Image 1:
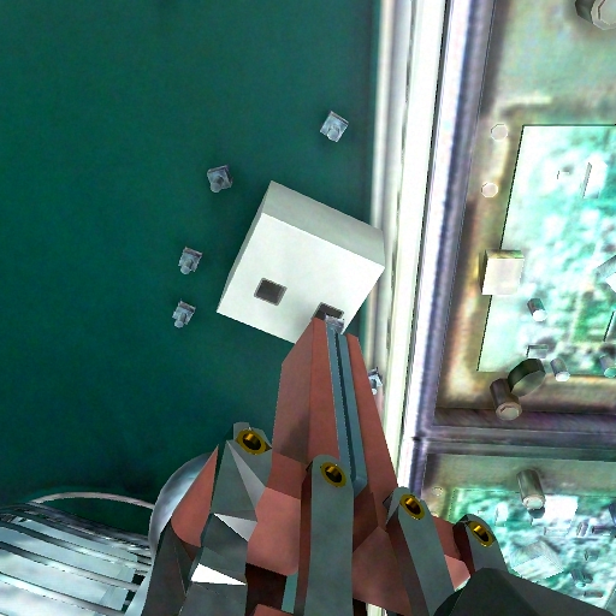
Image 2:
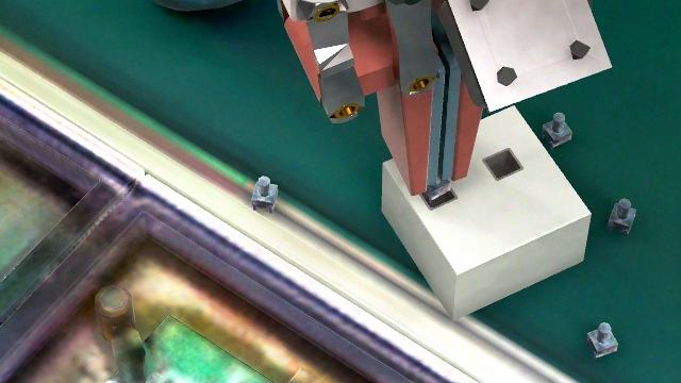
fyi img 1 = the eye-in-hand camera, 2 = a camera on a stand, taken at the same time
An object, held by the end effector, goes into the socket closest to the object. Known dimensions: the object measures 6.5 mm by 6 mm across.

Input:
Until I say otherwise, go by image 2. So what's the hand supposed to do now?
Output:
Swing the object's rear end 2.4° to the right, pivoting on its leading end. Turn it 5.2° clockwise, as seen from its rear end. Move the object 1 mm to the right and 1 mm further from the camera. Then push it straight in.
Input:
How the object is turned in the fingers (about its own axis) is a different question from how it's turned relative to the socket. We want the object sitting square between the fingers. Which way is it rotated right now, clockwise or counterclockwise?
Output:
Right now it's rotated counterclockwise, by 11.0°.
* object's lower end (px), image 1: [331, 321]
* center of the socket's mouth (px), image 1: [327, 315]
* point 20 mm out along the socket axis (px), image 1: [324, 355]
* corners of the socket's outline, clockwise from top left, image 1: [321, 303], [342, 312], [333, 327], [312, 319]
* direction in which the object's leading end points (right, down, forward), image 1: [0.08, -0.62, 0.78]
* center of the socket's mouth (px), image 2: [436, 193]
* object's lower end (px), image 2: [434, 191]
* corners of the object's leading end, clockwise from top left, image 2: [418, 190], [439, 178], [450, 192], [430, 203]
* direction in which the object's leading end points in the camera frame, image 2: [0.04, 0.59, 0.81]
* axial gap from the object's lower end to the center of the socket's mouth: 3 mm
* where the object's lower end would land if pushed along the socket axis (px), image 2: [434, 197]
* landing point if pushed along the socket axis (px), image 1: [332, 315]
